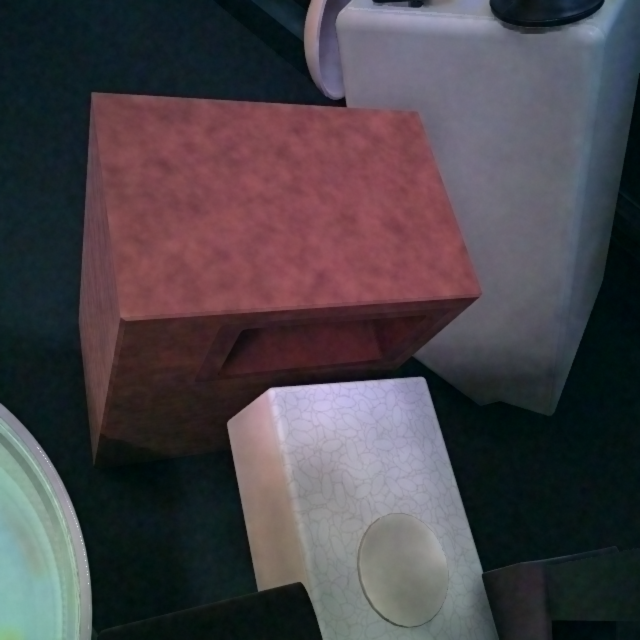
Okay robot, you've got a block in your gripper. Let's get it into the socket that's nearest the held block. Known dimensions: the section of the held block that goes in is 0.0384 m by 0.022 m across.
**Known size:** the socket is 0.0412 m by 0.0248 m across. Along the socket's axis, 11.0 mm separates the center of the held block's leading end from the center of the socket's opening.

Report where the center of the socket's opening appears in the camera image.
[320, 346]
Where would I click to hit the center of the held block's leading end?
[326, 397]
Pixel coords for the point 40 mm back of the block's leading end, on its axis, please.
[374, 595]
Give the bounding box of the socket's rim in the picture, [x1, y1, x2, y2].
[216, 314, 428, 376]
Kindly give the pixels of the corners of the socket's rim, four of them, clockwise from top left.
[242, 329], [428, 314], [381, 358], [216, 376]
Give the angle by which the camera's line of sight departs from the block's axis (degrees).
77°
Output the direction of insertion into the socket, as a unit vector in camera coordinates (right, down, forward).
[-0.23, -0.90, 0.37]
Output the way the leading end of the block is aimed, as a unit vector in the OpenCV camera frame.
[-0.23, -0.91, 0.34]
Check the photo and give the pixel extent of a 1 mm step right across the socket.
4.6
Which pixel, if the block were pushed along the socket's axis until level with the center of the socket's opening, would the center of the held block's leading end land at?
[315, 350]
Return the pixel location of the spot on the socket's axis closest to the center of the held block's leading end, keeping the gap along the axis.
[332, 393]
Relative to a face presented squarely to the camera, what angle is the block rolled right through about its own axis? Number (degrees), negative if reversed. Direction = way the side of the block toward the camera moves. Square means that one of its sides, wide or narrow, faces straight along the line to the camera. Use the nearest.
+33
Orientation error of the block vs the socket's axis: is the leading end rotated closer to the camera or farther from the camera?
closer
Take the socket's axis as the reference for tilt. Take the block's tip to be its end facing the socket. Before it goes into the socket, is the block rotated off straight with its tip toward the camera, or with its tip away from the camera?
It's rotated with its tip toward the camera.
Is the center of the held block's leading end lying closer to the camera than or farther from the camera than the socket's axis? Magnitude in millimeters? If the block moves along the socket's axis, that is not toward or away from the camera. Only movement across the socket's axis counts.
farther, 2 mm
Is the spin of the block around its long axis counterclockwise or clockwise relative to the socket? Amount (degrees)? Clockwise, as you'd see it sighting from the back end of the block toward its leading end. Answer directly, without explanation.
clockwise, 10°
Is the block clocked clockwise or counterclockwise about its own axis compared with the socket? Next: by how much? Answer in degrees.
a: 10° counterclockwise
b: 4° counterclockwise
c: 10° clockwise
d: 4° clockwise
c
